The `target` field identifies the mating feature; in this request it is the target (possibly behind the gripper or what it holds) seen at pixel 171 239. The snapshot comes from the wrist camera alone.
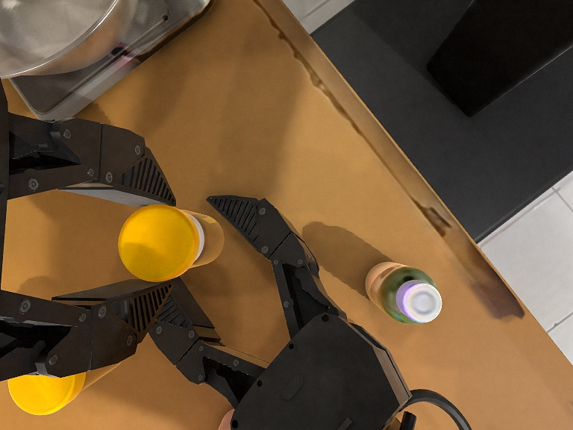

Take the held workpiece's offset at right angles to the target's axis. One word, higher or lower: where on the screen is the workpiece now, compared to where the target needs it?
lower
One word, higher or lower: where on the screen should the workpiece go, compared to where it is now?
higher
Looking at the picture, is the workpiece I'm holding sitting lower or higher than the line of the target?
lower
